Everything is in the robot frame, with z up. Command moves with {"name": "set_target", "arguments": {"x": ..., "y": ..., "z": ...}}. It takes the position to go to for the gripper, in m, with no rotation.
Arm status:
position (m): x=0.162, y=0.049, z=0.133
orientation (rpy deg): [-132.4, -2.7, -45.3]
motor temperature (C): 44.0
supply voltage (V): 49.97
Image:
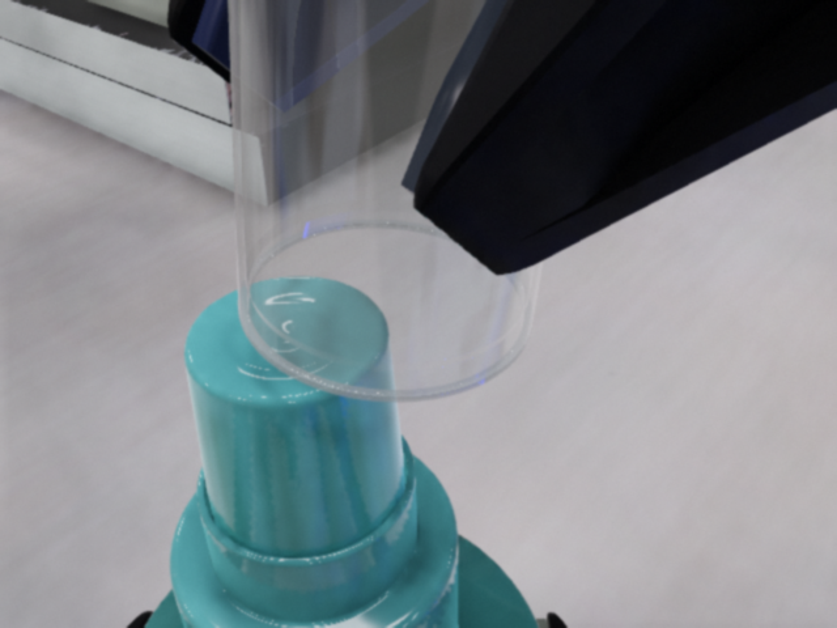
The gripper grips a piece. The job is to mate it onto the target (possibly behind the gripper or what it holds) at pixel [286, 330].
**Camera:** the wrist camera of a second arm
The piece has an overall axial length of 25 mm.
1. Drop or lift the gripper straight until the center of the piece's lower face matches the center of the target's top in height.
{"name": "set_target", "arguments": {"x": 0.162, "y": 0.049, "z": 0.131}}

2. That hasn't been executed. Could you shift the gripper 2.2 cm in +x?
{"name": "set_target", "arguments": {"x": 0.184, "y": 0.049, "z": 0.133}}
